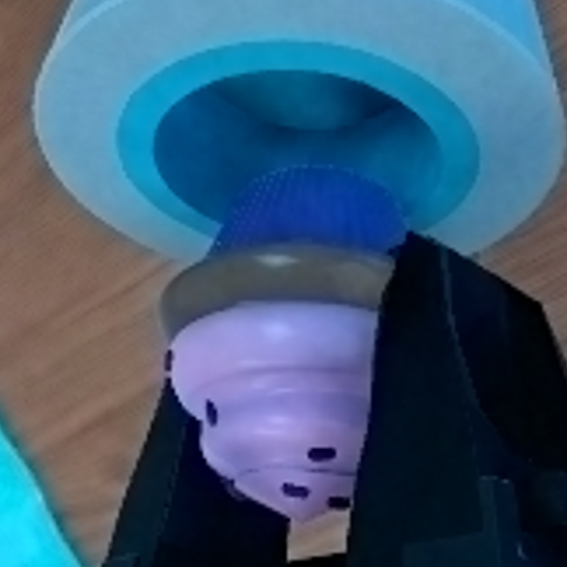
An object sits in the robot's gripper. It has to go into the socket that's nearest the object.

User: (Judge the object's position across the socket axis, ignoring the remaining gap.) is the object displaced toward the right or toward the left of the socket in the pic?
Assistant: toward the right
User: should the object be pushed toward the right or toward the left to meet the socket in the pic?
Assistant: toward the left
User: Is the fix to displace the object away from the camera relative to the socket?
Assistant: No
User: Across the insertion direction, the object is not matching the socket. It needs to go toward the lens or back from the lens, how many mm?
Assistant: Toward the lens, 10 mm.
